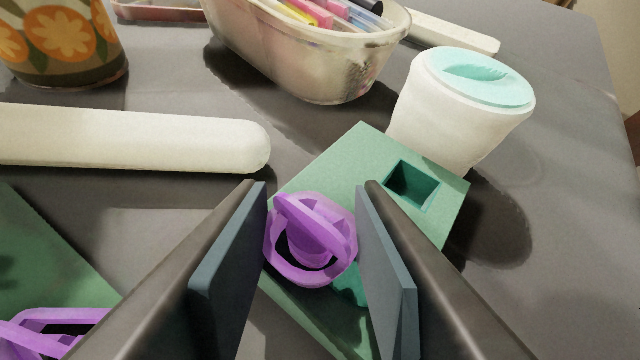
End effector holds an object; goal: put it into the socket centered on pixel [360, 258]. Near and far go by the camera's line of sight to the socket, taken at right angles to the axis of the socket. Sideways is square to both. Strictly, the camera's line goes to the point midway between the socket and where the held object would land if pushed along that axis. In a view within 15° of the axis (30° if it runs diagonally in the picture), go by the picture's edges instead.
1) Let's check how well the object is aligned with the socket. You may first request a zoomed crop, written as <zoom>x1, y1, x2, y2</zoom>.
<zoom>140, 0, 500, 360</zoom>
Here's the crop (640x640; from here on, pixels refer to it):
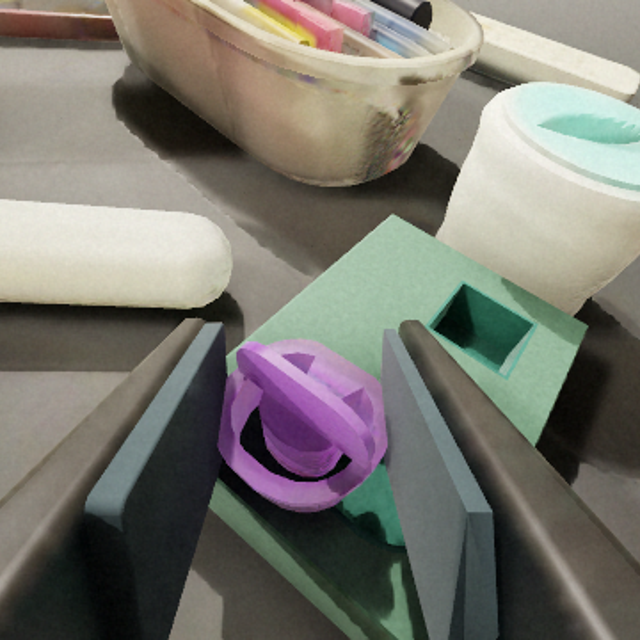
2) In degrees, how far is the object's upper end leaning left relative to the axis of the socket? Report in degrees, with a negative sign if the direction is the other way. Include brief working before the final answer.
Bottom at [303, 439]
20 mm back along its center line: [302, 385]
If it were straight, that would be at [318, 385]
The difference has a component of 13.9 px left
At about 6.61 px/mm, that's 13.9 / 6.61 = 2.1 mm
Its upper end leans asin(2.1 / 20) = 6° that way, so its bottom points right
So: +6
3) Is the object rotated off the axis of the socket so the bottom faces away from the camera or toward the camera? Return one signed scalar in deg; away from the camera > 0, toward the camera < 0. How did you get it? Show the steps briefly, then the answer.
Bottom at [303, 439]
20 mm back along its center line: [302, 385]
If it were straight, that would be at [318, 385]
The difference has a component of 8.0 px toward the camera
At about 5.85 px/mm, that's 8.0 / 5.85 = 1.4 mm
Its upper end leans asin(1.4 / 20) = 4° that way, so its bottom points away from the camera
So: +4
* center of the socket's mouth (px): [392, 459]
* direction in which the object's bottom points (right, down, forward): [-0.02, 0.61, 0.79]
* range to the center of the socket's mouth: 8.9 cm
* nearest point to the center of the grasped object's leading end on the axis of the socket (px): [395, 455]
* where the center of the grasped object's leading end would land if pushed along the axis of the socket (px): [302, 443]
